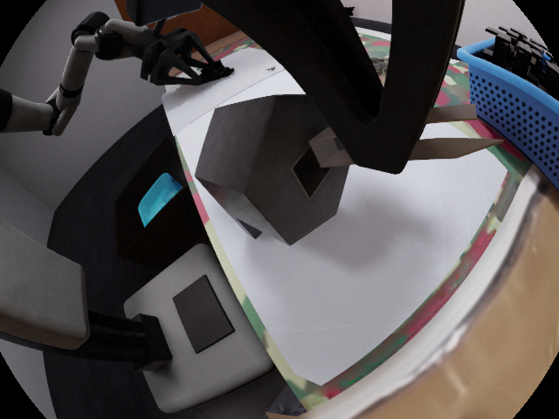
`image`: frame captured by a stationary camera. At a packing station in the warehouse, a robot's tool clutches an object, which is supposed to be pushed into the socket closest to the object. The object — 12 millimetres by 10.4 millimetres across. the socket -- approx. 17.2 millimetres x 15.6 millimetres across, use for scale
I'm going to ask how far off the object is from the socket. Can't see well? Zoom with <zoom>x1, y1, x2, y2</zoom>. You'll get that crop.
<zoom>230, 40, 400, 210</zoom>
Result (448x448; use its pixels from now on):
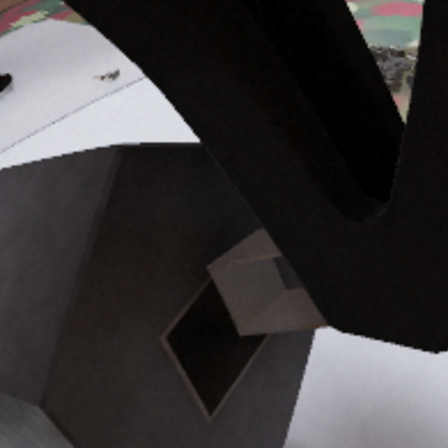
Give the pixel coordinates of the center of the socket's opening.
x=222, y=335
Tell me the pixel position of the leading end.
x=248, y=281
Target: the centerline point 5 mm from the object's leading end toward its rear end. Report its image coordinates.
x=276, y=276
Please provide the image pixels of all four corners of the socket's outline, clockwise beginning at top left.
x=234, y=252, x=268, y=333, x=210, y=416, x=165, y=337
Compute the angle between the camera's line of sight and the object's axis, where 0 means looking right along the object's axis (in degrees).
48.0°
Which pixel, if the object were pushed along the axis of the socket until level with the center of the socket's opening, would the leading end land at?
x=233, y=279
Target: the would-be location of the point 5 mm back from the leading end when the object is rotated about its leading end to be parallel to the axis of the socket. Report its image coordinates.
x=279, y=284
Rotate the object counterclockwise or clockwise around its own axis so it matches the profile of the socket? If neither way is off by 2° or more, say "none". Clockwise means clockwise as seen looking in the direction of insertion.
counterclockwise
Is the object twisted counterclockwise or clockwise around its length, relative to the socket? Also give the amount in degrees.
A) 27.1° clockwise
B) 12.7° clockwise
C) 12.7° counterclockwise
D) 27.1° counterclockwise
B
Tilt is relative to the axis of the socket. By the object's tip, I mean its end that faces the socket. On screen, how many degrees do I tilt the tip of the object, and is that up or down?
11.8°, up
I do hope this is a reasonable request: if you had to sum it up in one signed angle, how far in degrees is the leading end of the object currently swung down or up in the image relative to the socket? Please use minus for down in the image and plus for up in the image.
-11.8°
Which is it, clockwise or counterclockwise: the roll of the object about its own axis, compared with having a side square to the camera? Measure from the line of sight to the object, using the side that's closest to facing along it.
counterclockwise
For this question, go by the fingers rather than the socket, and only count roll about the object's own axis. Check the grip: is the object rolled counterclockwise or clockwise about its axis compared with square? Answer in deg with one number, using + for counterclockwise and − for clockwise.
+0.7
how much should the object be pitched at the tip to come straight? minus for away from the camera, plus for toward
+9.0°
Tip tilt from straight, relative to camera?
9.0° away from the camera.
